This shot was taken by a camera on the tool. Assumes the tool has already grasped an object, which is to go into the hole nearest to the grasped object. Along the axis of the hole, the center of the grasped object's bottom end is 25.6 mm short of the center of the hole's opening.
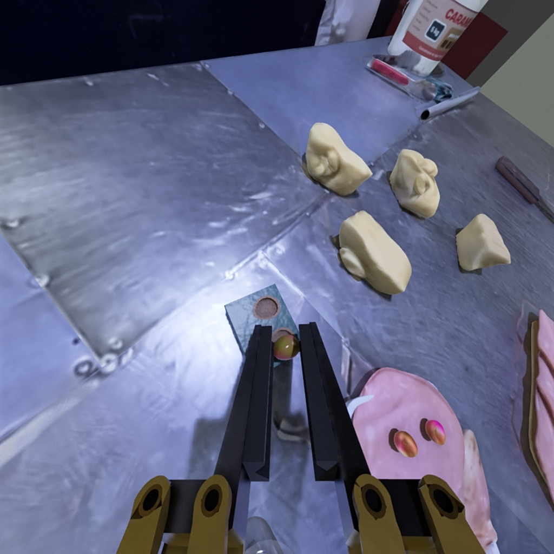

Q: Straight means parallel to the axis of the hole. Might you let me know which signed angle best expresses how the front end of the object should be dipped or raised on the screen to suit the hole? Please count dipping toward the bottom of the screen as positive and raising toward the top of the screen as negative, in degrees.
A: -13°
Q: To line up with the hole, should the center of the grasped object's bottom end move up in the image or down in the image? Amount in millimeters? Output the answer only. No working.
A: up, 4.5 mm
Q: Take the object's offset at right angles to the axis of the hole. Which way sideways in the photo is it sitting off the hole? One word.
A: left
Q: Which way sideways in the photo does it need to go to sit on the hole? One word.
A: right
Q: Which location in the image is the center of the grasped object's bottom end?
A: (285, 348)
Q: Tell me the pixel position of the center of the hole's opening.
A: (282, 341)
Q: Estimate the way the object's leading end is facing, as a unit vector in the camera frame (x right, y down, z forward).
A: [-0.19, 0.54, 0.82]
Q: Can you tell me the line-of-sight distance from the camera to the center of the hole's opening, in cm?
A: 16.3 cm
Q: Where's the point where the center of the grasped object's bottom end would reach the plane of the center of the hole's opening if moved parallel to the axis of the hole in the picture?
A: (277, 347)
